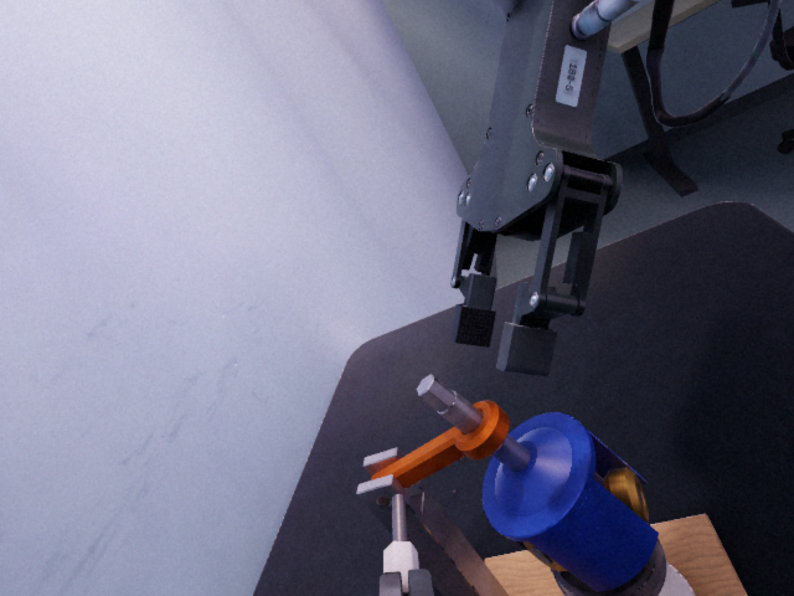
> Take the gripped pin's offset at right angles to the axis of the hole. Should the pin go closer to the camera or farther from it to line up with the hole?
Farther
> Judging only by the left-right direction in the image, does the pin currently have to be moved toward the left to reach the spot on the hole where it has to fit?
Yes
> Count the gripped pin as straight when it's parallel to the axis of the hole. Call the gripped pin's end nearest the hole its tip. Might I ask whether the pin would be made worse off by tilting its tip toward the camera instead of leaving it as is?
No
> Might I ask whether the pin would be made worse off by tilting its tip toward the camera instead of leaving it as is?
No
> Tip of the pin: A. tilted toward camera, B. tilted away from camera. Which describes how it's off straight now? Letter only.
B
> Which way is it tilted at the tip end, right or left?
left
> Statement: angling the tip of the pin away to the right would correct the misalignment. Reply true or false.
true
